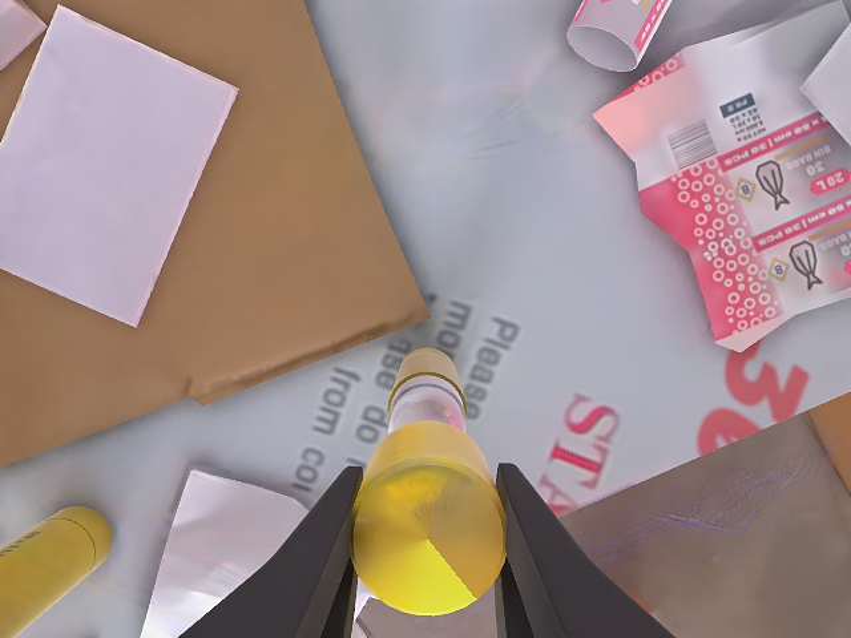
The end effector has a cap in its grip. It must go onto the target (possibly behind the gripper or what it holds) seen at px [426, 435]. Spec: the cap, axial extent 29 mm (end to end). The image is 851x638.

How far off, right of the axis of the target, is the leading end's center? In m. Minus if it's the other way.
0.0004
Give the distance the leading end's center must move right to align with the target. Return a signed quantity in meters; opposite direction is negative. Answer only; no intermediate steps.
-0.0004
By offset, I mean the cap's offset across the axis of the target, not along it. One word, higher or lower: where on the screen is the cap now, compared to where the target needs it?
lower
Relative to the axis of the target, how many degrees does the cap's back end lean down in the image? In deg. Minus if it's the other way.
-1
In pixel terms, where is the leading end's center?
(427, 482)
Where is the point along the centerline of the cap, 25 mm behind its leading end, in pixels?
(428, 529)
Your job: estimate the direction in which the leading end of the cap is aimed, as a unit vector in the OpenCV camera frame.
[0.00, -0.03, 1.00]
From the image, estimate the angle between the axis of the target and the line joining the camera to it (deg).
15°
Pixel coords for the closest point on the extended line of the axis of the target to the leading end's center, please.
(425, 475)
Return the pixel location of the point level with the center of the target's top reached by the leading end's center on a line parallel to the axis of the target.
(428, 441)
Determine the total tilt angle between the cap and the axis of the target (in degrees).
1°
